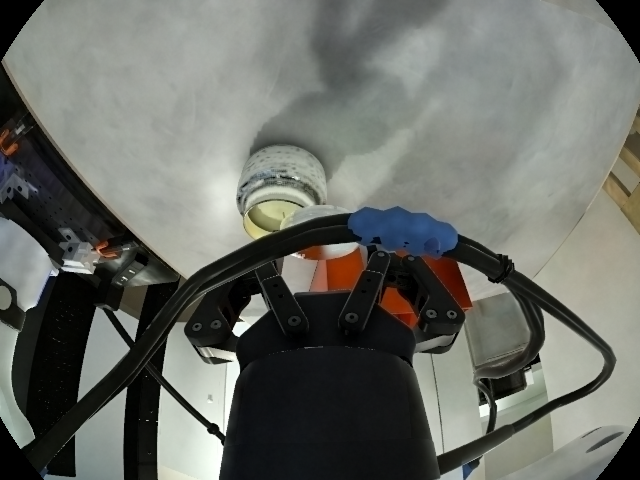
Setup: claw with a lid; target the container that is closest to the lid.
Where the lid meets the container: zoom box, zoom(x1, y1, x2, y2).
zoom(190, 50, 470, 330)
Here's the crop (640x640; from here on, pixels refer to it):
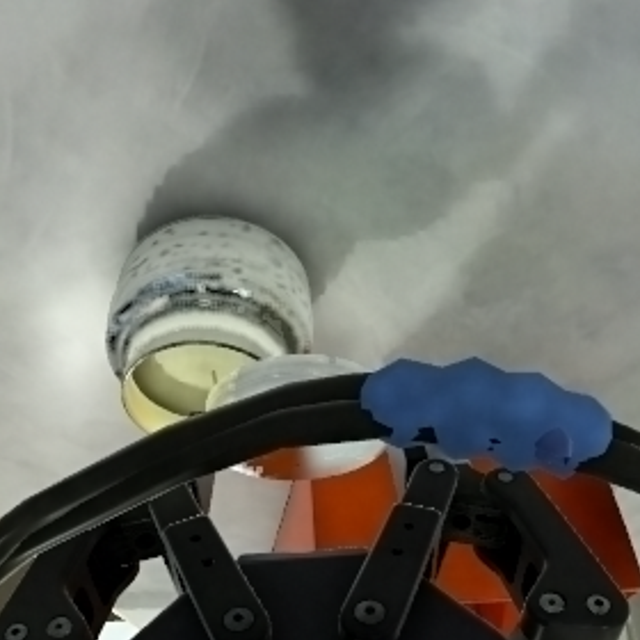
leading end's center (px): [298, 408]
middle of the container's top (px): [203, 402]
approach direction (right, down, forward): [-0.04, -0.80, 0.60]
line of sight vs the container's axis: 50°
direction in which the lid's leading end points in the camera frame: [-0.04, -0.87, 0.49]
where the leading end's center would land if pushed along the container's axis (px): [297, 398]

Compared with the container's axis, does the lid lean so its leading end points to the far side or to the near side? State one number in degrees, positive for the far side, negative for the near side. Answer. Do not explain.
-8

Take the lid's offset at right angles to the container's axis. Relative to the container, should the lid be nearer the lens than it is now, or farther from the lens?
Farther

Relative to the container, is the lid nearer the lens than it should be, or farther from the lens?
Nearer

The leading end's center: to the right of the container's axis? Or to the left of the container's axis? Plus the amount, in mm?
right, 32.9 mm

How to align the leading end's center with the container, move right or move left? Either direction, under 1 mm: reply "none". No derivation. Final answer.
left
